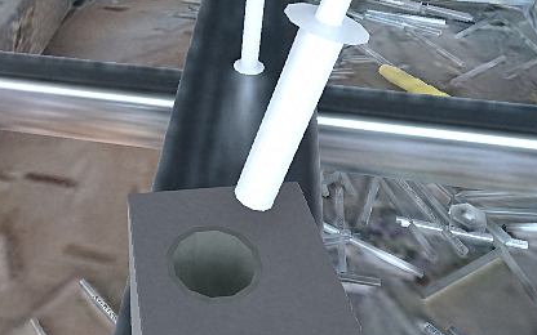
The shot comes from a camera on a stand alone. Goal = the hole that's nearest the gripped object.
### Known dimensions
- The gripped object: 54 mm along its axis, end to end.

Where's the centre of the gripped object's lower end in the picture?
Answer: [253, 196]
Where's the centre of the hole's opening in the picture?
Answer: [213, 262]
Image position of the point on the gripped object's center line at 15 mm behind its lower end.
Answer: [296, 95]
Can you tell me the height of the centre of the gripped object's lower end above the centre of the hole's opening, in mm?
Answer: 13.2
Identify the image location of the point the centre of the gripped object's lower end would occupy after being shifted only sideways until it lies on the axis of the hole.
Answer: [219, 190]
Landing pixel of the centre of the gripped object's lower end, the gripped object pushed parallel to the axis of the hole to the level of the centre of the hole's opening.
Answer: [245, 268]
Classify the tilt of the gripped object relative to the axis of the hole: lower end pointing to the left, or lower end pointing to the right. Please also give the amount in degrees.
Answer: 12.9° left
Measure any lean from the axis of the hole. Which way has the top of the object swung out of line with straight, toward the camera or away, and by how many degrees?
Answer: Away from the camera, 6.1°
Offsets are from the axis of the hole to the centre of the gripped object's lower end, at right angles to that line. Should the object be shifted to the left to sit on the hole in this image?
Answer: Yes
